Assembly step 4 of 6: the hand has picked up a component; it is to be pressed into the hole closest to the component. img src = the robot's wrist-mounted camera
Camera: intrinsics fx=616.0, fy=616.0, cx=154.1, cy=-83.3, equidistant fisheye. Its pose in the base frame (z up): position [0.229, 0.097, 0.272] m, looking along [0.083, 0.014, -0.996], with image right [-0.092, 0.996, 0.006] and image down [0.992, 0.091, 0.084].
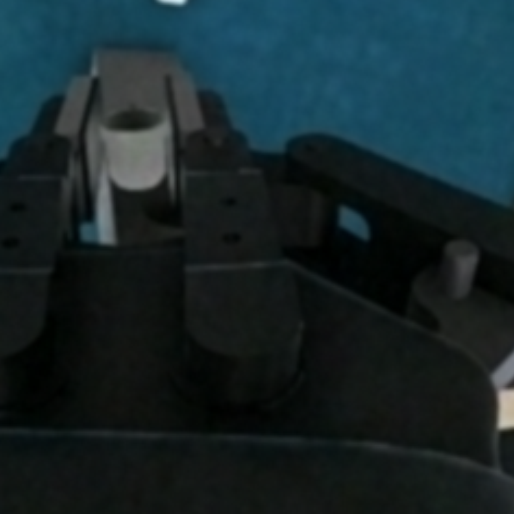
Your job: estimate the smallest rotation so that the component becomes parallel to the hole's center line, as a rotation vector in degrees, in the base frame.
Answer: [0, 2, -9]

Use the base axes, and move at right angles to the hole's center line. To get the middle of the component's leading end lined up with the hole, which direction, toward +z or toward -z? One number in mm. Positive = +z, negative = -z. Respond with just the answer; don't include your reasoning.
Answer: 4.9

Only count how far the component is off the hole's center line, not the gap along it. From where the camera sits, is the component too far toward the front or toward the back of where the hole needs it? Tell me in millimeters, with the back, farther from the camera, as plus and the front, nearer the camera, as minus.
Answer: +4.1 mm

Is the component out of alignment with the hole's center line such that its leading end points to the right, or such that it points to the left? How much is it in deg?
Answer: 9 deg right

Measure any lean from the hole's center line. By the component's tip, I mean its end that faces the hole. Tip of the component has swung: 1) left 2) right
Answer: 2

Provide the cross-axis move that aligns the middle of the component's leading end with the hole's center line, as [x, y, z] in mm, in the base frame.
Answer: [0.0, 11.1, 4.9]

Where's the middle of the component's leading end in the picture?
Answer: (138, 178)

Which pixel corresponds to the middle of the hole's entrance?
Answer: (180, 206)

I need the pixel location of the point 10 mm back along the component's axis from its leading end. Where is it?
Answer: (135, 144)

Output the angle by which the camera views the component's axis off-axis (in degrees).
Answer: 63

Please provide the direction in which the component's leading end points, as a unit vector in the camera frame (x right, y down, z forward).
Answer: [0.06, 1.00, 0.05]

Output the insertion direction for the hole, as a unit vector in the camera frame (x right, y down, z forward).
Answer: [-0.09, 0.99, 0.08]

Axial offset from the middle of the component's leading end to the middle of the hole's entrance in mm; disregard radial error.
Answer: 4.7 mm

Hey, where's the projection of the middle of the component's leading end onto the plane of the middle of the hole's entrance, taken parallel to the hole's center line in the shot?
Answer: (136, 194)

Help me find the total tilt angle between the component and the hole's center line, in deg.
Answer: 9
